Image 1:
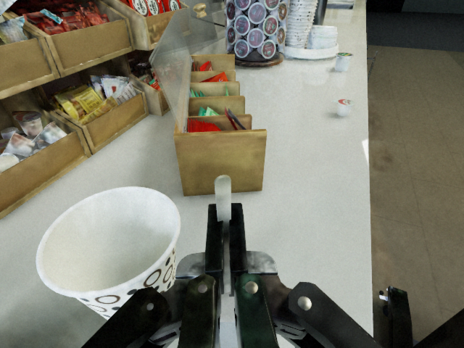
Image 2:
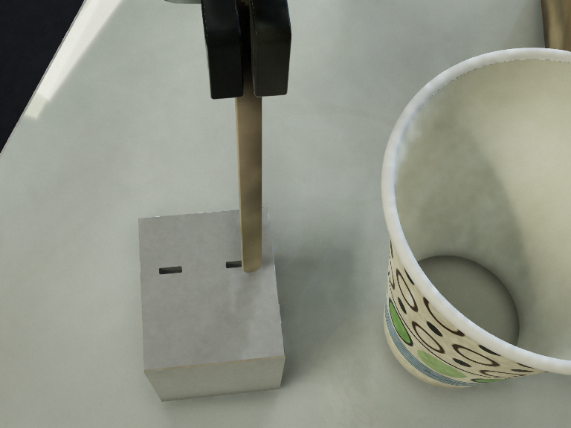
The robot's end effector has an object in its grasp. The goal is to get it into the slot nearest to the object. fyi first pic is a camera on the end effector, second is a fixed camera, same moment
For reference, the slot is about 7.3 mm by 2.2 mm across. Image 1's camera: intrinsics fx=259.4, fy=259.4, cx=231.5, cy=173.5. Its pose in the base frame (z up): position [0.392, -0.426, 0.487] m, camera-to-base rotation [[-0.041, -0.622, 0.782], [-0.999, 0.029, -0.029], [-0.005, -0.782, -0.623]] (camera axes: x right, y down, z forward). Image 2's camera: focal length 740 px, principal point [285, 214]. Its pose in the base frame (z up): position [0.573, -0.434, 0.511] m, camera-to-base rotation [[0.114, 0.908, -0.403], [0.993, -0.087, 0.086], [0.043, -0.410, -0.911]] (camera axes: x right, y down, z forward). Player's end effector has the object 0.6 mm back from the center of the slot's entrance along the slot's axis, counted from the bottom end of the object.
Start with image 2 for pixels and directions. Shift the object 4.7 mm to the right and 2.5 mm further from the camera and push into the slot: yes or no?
No. That move goes the wrong way. Tilt the object's upper end 10.8° nearer to the camera, pivoting on its leading end. Twist it 14.2° clockwise, as seen from its upper end. Move the object 4.7 mm to the left and 2.5 mm further from the camera. Then slide it straight in.
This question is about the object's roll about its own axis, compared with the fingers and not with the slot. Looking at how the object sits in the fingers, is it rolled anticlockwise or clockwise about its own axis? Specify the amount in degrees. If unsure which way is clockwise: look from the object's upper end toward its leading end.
Anticlockwise, 14.2°
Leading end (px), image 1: [227, 291]
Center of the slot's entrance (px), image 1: [233, 295]
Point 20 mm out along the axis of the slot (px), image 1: [233, 281]
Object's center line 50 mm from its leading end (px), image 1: [226, 267]
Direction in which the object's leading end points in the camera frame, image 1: [0.00, 0.65, 0.76]
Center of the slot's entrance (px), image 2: [237, 264]
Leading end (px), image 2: [252, 270]
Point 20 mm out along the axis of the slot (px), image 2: [236, 240]
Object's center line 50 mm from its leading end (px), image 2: [250, 173]
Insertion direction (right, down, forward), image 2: [-0.04, 0.41, 0.91]
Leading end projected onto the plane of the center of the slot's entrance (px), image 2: [252, 271]
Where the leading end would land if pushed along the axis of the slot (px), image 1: [227, 291]
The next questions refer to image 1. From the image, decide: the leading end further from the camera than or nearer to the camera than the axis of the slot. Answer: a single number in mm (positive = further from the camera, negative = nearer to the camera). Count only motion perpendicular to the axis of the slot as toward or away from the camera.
+2.7
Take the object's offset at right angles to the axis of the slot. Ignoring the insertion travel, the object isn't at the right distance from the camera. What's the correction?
Bring it closer to the camera.
